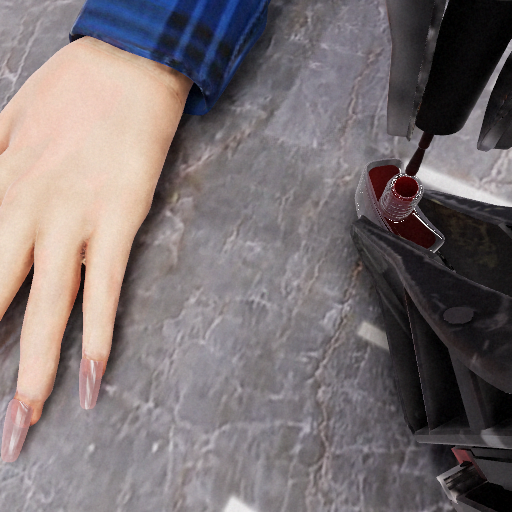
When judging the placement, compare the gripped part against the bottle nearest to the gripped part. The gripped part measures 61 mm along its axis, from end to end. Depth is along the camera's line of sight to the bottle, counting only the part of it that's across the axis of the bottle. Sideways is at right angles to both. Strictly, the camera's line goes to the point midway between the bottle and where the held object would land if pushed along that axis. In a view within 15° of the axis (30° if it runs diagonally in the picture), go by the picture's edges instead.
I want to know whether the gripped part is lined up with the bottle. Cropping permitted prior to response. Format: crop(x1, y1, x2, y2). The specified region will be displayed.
crop(340, 100, 450, 210)
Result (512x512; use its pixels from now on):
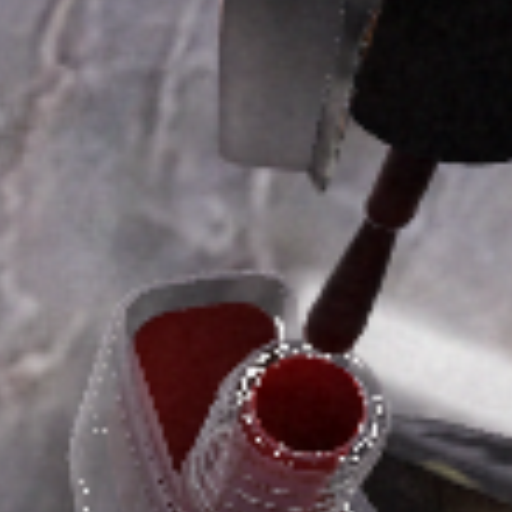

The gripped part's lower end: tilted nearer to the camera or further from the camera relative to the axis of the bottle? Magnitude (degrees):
10.5° nearer

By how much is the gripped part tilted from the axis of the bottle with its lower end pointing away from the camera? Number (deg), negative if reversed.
-10.5

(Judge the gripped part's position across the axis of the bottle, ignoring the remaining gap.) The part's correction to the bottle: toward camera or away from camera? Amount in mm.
Toward camera, 5 mm.

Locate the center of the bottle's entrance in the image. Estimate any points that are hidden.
(308, 404)

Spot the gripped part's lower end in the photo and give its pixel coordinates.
(327, 340)

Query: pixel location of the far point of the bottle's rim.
(329, 361)

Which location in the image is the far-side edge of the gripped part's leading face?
(337, 320)

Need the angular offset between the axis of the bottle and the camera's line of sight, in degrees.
29.3

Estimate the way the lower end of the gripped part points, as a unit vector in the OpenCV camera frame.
[0.04, 0.46, 0.89]

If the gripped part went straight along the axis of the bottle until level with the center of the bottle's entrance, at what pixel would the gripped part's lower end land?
(323, 347)

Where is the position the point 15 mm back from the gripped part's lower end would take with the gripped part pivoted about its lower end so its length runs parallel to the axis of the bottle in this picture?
(383, 222)
